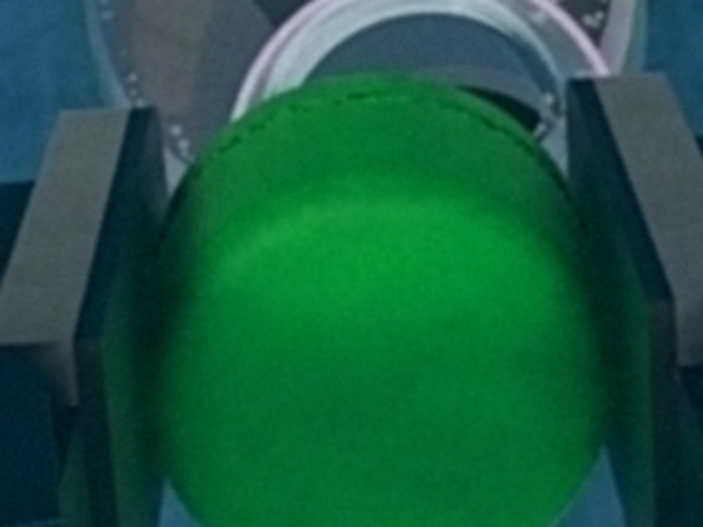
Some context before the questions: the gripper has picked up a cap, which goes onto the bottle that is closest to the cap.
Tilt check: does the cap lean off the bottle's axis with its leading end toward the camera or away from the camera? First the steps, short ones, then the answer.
Leading end at (372, 277)
10 mm back along its center line: (377, 348)
If it were straight, that would be at (385, 331)
The difference has a component of 14.4 px away from the camera
At about 14.68 px/mm, that's 14.4 / 14.68 = 1.0 mm
Its back end leans asin(1.0 / 10) = 6° that way, so its leading end points toward the camera
Answer: toward
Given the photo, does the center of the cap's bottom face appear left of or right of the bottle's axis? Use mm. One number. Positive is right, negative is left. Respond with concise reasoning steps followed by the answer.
Leading end at (372, 277), bottle at (453, 228)
Gap along the axis ≈ 9.0 mm
Pushed straight on, it lands at (361, 234)
Its miss has a component of 89.2 px left
Scale that way ≈ 13.5 px/mm
Offset = 89.2 / 13.5 = 6.6 mm
Answer: -6.6
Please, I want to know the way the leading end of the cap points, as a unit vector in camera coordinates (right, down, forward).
[-0.03, -0.22, 0.97]
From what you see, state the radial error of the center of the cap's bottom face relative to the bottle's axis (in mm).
6.8 mm
